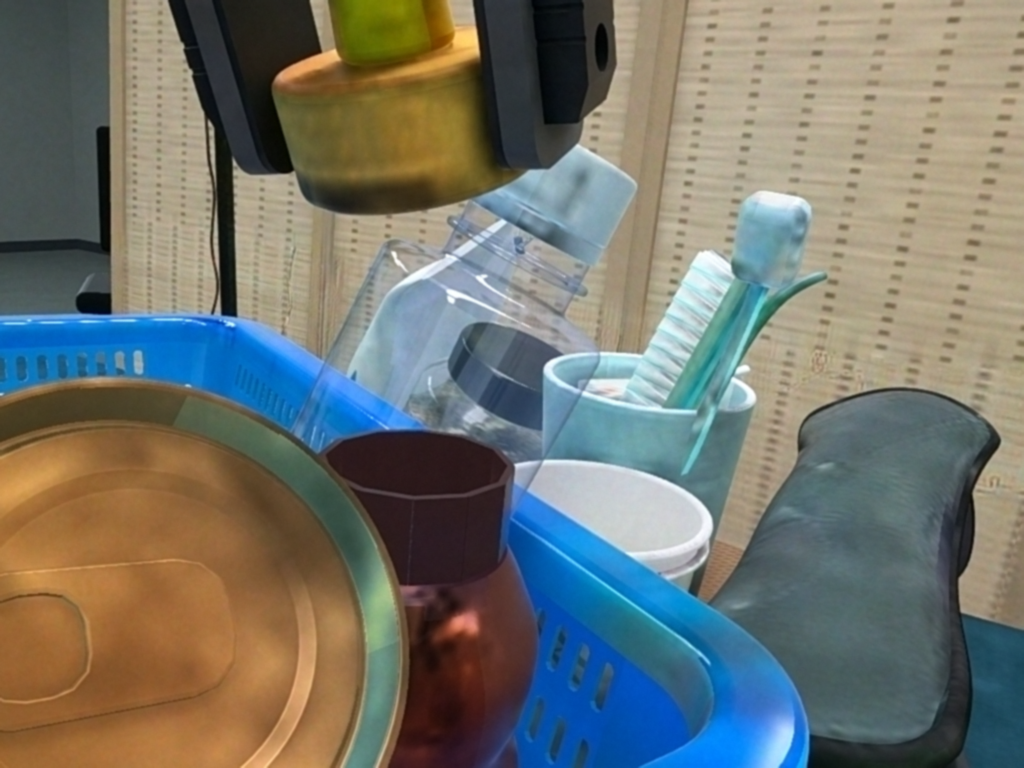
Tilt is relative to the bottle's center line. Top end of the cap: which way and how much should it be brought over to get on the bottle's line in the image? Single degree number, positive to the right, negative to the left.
15°

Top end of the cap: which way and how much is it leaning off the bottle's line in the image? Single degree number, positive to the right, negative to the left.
-15°

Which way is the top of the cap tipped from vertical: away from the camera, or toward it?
toward

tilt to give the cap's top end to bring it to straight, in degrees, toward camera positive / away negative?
-16°

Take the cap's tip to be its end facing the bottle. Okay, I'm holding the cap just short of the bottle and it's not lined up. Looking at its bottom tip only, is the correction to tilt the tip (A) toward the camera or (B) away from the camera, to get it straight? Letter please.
A

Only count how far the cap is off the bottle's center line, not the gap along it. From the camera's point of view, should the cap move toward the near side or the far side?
Toward the near side.

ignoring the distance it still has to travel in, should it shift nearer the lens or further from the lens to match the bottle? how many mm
nearer the lens, 4 mm

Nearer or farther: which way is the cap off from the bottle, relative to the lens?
Farther

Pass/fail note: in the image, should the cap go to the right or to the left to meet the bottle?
To the right

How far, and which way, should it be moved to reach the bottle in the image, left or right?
2 mm right

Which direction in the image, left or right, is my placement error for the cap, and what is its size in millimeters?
Left, 2 mm
